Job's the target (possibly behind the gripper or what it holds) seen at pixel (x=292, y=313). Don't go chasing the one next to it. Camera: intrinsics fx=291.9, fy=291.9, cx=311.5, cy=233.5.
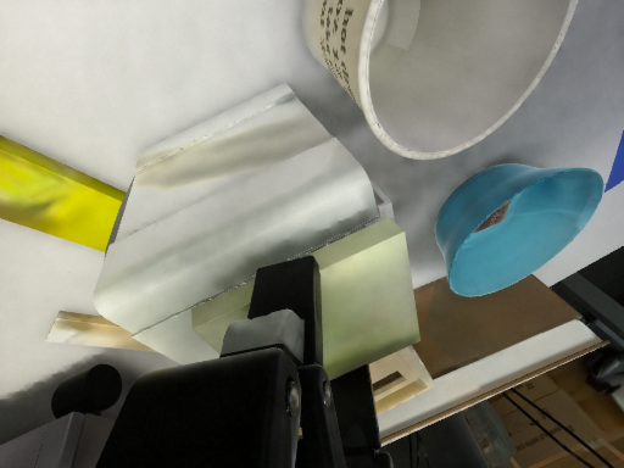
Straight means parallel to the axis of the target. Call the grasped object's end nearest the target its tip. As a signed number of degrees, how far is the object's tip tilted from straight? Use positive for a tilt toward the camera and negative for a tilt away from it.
-4.3°
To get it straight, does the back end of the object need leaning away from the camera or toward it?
Away from the camera
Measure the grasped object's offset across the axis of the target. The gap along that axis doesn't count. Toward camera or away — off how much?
8.6 mm toward the camera.
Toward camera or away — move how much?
8.6 mm away from the camera.
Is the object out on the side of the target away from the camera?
No
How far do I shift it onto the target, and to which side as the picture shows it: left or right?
11.1 mm to the left
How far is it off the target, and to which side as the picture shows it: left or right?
11.1 mm to the right
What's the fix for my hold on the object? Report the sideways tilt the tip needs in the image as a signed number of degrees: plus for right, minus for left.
-1.5°
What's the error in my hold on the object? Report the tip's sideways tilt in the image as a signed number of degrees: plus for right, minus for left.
1.5°
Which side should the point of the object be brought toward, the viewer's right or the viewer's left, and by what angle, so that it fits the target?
The viewer's left, 1.5°
